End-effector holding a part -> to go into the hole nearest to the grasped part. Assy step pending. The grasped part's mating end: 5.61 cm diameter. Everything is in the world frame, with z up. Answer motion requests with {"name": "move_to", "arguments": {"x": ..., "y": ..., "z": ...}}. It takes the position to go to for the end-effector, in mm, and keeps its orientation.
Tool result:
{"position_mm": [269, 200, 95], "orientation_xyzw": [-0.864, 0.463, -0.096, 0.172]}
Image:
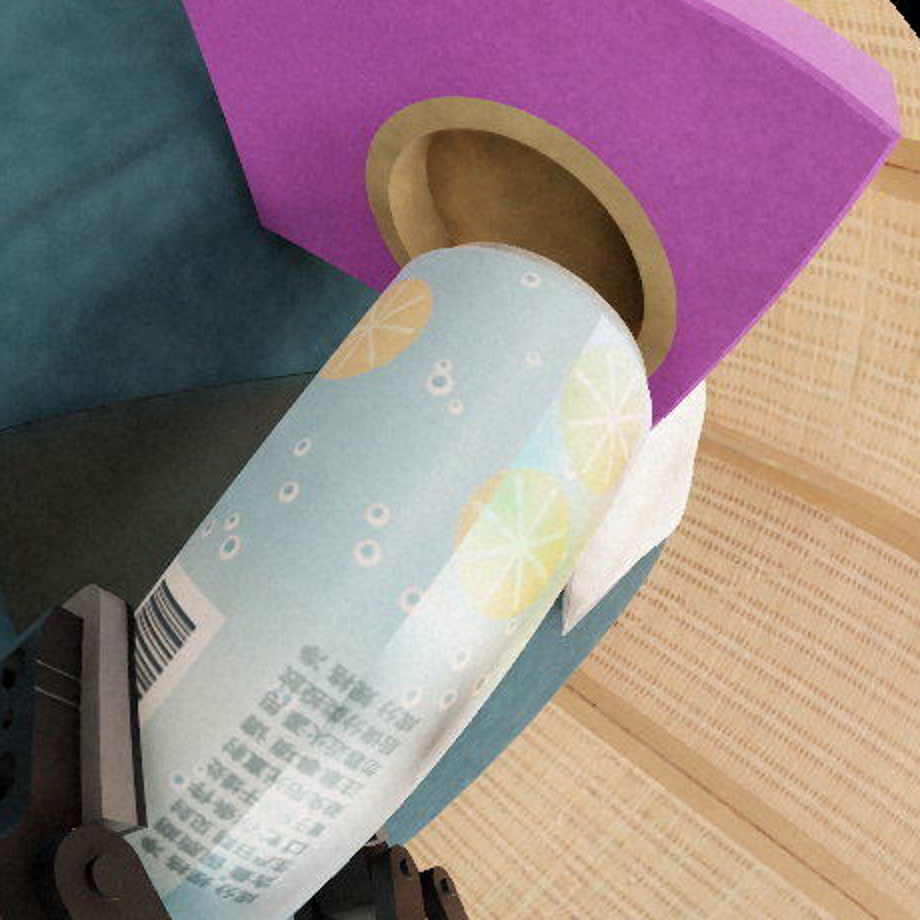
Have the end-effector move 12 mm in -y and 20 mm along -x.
{"name": "move_to", "arguments": {"x": 249, "y": 188, "z": 95}}
